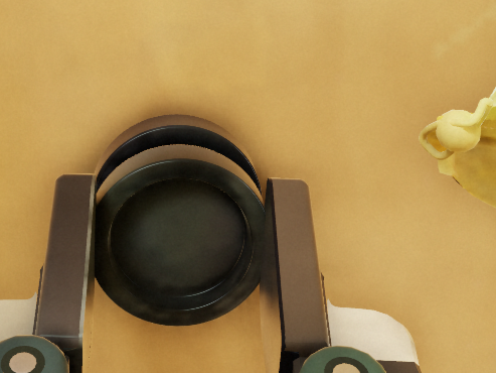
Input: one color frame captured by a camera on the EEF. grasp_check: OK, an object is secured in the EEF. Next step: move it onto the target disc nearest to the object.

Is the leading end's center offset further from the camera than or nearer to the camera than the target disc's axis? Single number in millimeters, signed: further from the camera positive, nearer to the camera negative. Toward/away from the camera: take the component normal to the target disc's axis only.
0.8
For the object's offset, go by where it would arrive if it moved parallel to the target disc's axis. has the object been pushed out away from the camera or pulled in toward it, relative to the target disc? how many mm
pushed out away from the camera, 0.8 mm
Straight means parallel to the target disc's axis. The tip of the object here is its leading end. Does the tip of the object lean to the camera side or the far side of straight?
It leans to the camera side, by 2°.
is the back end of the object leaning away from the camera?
yes
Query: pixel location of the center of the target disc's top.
(176, 208)
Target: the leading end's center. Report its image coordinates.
(177, 226)
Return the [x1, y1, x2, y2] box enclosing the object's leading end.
[88, 143, 266, 305]
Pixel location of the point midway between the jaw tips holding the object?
(179, 220)
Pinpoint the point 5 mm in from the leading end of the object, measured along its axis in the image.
(178, 239)
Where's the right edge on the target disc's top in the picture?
(263, 194)
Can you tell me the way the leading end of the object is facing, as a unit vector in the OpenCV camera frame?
[-0.01, -0.30, 0.95]
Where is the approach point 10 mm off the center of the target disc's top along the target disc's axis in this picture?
(180, 230)
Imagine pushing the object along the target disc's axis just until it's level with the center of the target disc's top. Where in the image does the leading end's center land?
(175, 212)
